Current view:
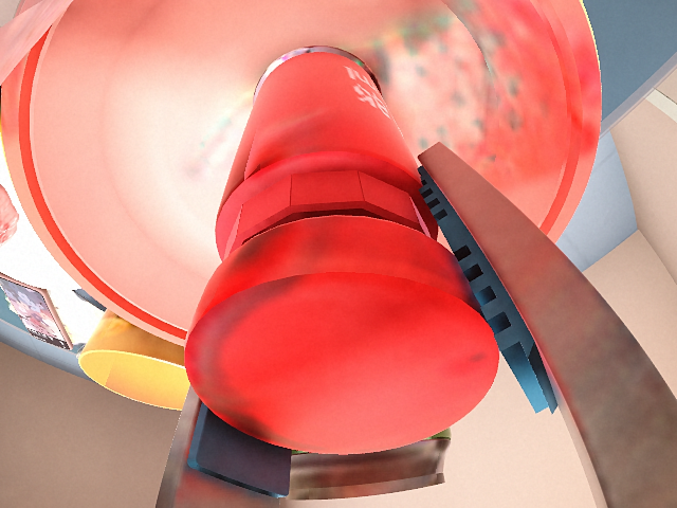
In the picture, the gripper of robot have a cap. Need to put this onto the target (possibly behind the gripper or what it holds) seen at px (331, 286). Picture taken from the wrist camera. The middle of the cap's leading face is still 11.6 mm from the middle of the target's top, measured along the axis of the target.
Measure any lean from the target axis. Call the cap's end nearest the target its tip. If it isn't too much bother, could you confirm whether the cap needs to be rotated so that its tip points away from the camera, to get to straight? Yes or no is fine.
No
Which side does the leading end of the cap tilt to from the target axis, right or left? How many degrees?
right, 4°
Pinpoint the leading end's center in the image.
(341, 339)
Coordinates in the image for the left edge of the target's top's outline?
(227, 293)
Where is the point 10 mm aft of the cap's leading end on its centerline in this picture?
(341, 389)
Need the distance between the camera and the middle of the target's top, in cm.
6.2 cm
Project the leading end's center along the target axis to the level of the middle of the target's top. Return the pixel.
(336, 284)
